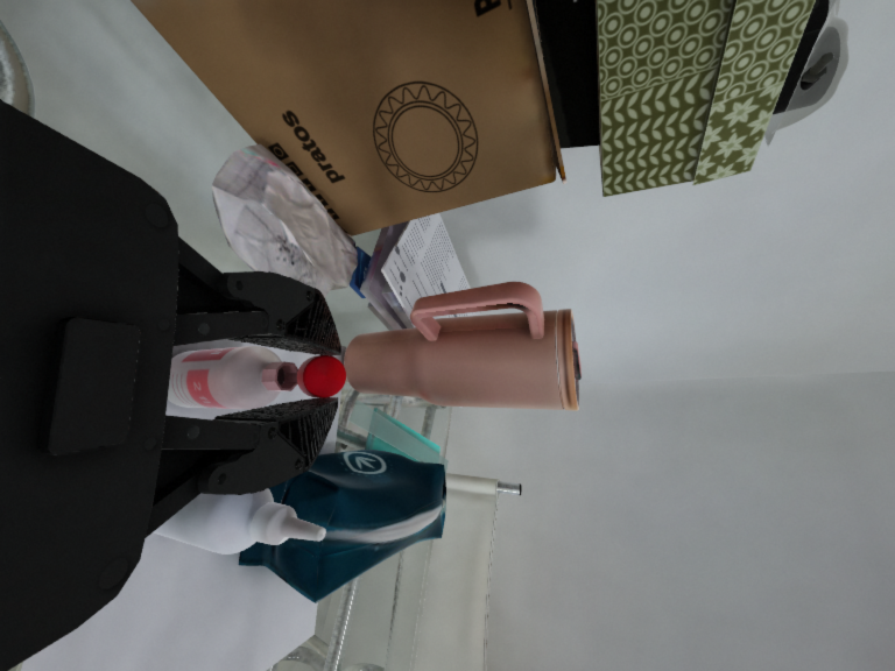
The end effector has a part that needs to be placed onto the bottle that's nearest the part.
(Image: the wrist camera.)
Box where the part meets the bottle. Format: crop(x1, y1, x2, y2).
crop(270, 310, 390, 430)
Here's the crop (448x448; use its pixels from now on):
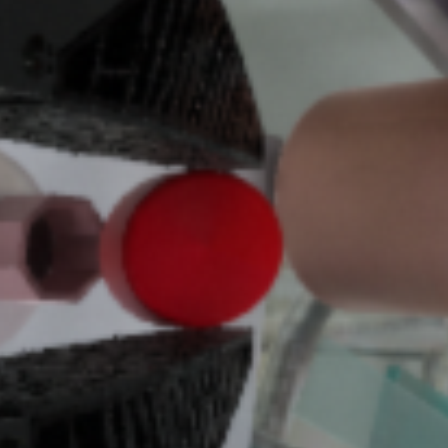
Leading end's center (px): x=179, y=249
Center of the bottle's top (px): x=65, y=248
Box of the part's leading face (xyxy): [97, 173, 255, 327]
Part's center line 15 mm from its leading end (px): x=207, y=248
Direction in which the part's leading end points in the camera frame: [-0.59, 0.11, 0.80]
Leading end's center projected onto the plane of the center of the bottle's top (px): x=54, y=252
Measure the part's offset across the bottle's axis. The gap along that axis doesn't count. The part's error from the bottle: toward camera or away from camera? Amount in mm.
Toward camera, 2.1 mm.
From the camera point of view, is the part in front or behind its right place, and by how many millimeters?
In front, 2.1 mm
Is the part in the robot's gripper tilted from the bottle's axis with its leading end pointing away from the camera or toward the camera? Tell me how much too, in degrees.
Away, 29 deg
